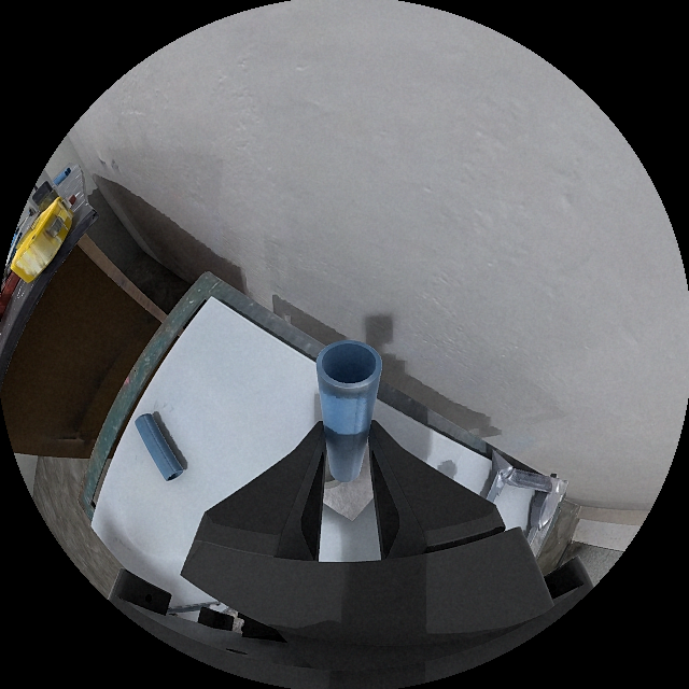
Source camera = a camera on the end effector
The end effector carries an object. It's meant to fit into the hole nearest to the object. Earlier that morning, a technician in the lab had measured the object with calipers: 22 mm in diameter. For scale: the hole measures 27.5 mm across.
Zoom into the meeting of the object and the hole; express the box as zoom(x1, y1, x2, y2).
zoom(260, 410, 430, 580)
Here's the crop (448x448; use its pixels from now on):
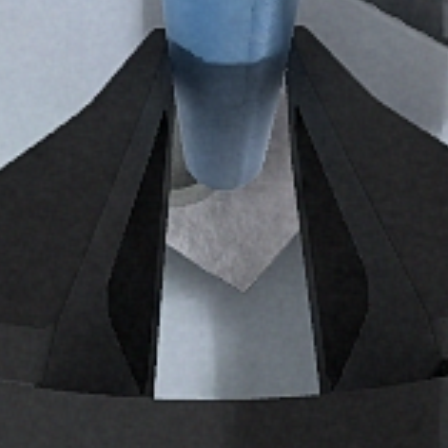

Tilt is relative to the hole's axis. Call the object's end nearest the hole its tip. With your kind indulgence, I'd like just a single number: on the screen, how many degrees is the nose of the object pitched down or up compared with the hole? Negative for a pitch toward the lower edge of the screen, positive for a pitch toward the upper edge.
-27°

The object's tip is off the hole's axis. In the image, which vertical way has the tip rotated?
Down

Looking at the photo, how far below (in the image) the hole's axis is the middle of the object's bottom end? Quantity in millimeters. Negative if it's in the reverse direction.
-1

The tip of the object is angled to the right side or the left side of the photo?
It is angled to the right side.

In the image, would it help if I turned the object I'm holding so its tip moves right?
No

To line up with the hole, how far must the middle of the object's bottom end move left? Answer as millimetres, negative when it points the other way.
14

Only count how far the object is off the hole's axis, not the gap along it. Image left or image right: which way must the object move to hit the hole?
Image left

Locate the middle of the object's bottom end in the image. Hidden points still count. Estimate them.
[224, 153]

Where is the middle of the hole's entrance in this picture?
[173, 152]

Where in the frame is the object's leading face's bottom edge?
[224, 190]

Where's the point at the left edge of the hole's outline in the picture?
[124, 151]

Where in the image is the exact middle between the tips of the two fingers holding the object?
[229, 52]

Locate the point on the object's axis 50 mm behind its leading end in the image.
[227, 83]

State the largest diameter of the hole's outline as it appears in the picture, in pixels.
98 px

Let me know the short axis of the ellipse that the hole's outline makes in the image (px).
91 px

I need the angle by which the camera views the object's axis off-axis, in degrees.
17°

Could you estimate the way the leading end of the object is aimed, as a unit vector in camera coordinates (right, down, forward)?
[-0.01, 0.73, 0.68]

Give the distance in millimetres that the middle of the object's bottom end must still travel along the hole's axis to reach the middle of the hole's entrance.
Can't tell exactly from nearly end-on: probably 0 to 9 mm. A look from the side would settle it.

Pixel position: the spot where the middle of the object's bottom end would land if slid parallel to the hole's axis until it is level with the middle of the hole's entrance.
[222, 150]
